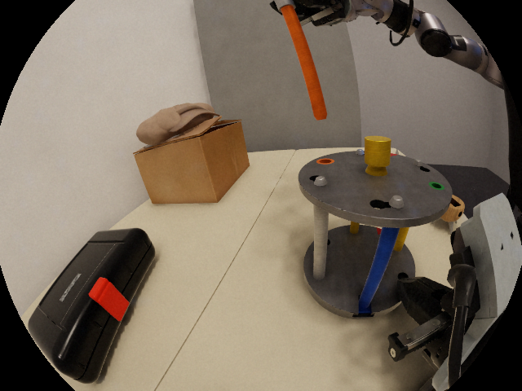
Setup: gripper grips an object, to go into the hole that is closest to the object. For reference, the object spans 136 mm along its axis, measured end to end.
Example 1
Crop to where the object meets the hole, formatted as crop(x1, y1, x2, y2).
crop(250, 70, 380, 200)
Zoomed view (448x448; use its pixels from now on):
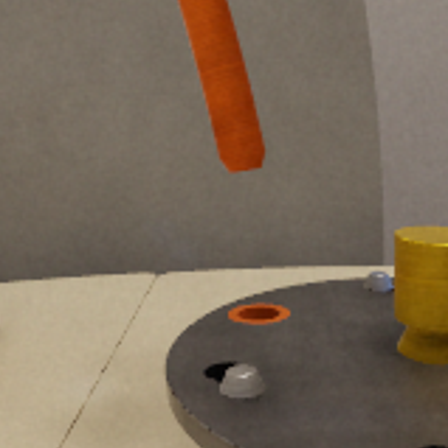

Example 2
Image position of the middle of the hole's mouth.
[259, 313]

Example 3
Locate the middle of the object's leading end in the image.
[245, 169]

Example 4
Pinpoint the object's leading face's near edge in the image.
[245, 170]

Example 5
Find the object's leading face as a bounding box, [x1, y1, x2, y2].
[227, 166, 264, 173]

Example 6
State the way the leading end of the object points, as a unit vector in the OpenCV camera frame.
[0.26, 0.89, 0.38]

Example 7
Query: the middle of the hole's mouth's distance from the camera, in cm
18.6 cm

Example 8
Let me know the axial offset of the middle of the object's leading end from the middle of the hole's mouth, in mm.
41.8 mm

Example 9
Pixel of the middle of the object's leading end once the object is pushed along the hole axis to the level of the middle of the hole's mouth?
[257, 324]

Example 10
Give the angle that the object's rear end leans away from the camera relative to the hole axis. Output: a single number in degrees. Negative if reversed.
2

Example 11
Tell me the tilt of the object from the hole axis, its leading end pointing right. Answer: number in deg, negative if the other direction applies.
6

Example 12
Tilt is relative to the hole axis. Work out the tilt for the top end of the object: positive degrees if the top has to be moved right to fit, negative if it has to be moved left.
+6°

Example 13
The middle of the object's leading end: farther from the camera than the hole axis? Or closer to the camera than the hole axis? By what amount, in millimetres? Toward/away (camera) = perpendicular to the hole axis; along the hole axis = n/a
Hard to tell from this view: somewhere between 11.0 mm closer and 0.0 mm. A closer look or another angle would help.
